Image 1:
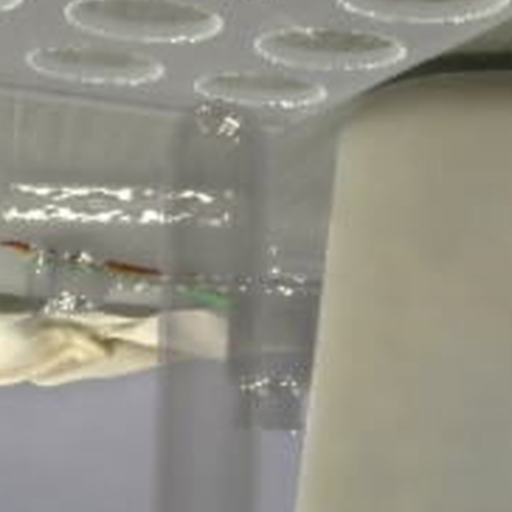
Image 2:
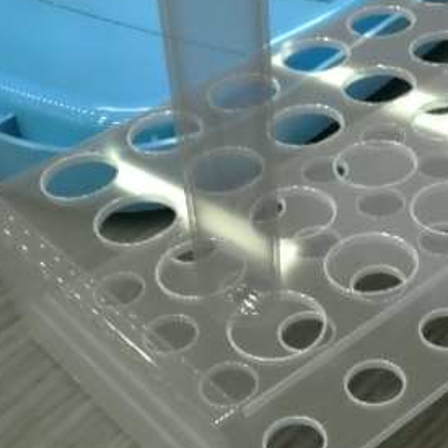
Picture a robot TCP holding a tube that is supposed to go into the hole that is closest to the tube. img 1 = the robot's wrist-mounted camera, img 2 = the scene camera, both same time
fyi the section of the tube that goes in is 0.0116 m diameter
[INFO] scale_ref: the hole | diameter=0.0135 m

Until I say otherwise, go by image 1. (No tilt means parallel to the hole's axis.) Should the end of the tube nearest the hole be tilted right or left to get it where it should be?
right

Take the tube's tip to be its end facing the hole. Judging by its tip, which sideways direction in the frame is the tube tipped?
Left

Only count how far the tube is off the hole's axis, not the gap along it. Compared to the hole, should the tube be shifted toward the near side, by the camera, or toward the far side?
Toward the near side, 2 mm.

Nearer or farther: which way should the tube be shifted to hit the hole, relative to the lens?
Nearer

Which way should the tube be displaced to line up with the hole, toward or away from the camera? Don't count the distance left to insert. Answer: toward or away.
toward

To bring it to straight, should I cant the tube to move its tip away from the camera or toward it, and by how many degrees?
Tip toward the camera, 5°

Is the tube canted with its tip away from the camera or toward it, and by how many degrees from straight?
Tip away from the camera, 5°

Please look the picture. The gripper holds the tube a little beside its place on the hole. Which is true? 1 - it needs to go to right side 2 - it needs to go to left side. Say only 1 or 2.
1

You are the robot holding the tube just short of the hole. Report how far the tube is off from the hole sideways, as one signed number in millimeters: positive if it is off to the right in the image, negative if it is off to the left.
-4 mm

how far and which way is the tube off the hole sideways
4 mm left
